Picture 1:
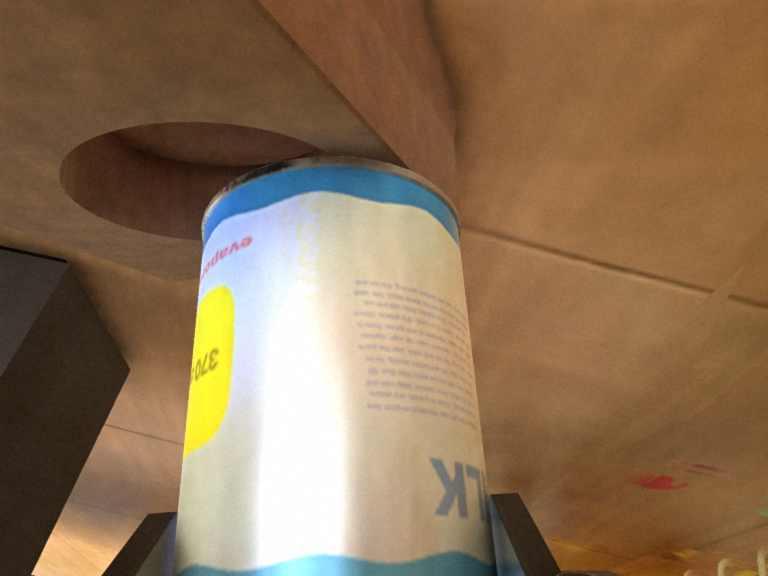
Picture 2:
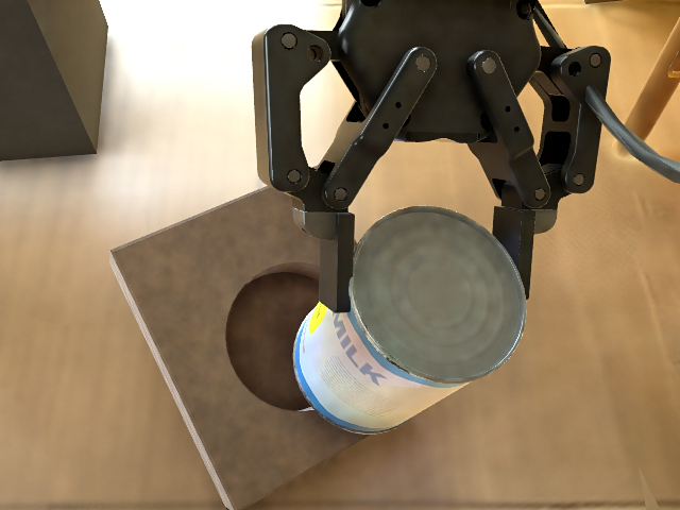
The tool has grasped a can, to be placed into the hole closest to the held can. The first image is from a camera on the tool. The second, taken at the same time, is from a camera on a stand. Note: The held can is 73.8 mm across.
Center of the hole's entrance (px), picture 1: [215, 194]
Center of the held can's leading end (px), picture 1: [333, 235]
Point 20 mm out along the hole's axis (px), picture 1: [214, 264]
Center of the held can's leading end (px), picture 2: [363, 361]
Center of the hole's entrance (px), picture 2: [299, 335]
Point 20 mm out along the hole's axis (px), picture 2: [310, 330]
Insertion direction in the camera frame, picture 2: [-0.30, 0.21, 0.93]
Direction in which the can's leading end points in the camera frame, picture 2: [-0.27, 0.41, 0.87]
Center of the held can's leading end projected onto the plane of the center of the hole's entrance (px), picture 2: [358, 362]
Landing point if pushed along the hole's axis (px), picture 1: [332, 210]
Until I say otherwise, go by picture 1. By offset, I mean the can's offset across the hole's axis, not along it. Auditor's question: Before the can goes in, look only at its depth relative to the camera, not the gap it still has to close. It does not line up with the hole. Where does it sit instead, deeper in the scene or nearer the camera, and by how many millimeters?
Deeper in the scene, 11.1 mm
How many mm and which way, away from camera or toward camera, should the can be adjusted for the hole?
11.1 mm toward the camera.
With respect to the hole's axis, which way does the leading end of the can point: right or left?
Right
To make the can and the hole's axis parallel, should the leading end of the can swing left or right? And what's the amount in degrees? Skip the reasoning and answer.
Left, 2.3°
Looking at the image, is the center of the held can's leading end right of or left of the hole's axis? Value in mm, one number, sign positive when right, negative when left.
32.4
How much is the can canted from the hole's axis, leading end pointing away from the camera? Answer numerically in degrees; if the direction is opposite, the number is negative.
11.6
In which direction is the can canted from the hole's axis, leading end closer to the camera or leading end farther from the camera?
Farther
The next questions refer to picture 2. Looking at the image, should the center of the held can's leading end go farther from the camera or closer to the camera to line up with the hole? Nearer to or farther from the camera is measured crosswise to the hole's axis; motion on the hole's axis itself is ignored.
Closer
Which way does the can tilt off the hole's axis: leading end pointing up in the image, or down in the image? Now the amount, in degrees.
Down, 11.6°
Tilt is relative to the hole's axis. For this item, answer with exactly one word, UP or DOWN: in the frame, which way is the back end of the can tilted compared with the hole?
UP
